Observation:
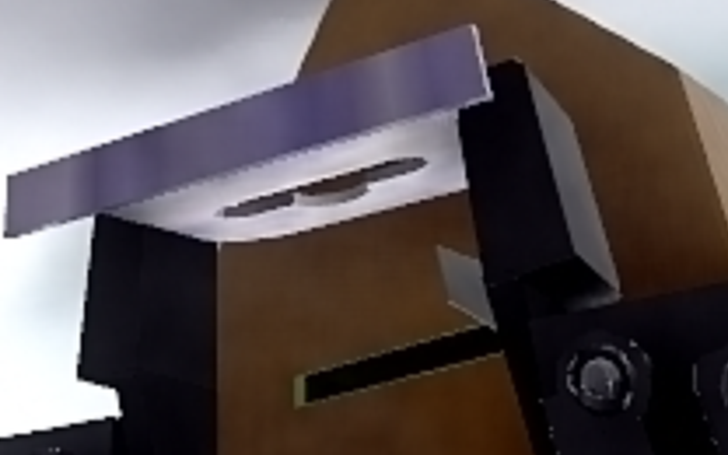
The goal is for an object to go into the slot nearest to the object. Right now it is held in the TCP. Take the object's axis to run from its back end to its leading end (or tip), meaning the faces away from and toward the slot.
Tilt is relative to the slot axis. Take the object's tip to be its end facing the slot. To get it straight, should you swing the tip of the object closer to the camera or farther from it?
closer
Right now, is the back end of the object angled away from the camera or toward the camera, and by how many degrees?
Toward the camera, 17 degrees
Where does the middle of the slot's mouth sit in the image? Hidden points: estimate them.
(423,357)
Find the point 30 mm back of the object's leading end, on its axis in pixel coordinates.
(234,148)
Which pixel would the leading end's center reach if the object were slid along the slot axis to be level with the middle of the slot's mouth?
(462,241)
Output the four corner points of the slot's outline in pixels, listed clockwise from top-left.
(304,375), (563,302), (570,334), (305,403)
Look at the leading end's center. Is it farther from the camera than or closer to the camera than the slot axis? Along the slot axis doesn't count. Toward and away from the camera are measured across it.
Closer
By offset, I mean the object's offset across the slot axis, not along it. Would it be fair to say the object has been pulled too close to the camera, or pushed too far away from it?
pulled
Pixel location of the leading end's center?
(371,207)
